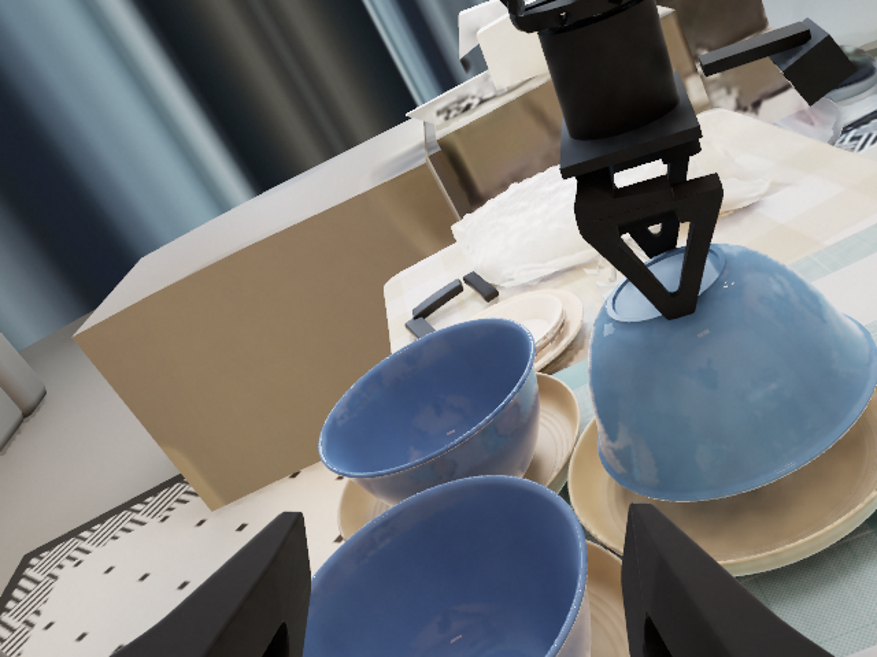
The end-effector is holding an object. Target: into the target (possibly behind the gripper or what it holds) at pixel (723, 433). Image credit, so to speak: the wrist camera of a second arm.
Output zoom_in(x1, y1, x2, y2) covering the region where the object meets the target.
zoom_in(357, 120, 877, 640)
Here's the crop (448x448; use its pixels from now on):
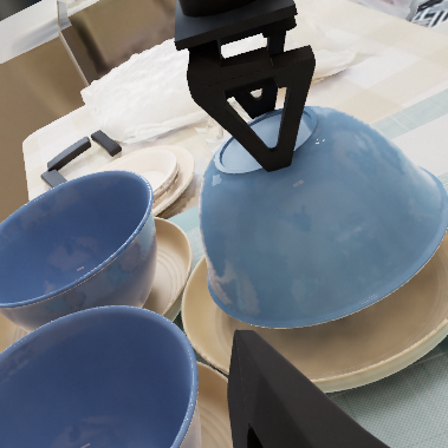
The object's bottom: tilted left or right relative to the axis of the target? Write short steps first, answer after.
Bottom at [318, 237]
50 mm back along its center line: [288, 182]
If it were straight, that would be at [294, 180]
The difference has a component of 6.5 px left
At about 1.55 px/mm, that's 6.5 / 1.55 = 4.2 mm
Its top leans asin(4.2 / 50) = 5° that way, so its bottom points right
Final answer: Right
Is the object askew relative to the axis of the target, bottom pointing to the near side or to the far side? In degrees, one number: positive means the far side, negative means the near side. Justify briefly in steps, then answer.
Bottom at [318, 237]
50 mm back along its center line: [288, 182]
If it were straight, that would be at [294, 180]
The difference has a component of 0.5 px to the far side
At about 0.77 px/mm, that's 0.5 / 0.77 = 0.6 mm
Its top leans asin(0.6 / 50) = 1° that way, so its bottom points to the near side
Final answer: -1
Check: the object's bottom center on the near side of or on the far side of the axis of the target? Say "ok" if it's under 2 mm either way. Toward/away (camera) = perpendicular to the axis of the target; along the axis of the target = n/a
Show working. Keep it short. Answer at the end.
Bottom at [318, 237], target at [315, 269]
Gap along the axis ≈ 11.7 mm
Pushed straight in, it lands at [324, 250]
Its miss has a component of 15.7 px to the far side
Scale that way ≈ 0.89 px/mm
Offset = 15.7 / 0.89 = 17.6 mm
Final answer: Far side
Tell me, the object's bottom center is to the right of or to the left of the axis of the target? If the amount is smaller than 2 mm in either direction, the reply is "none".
Right
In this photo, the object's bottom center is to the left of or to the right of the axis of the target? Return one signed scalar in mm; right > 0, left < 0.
+10.3
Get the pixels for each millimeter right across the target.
1.5
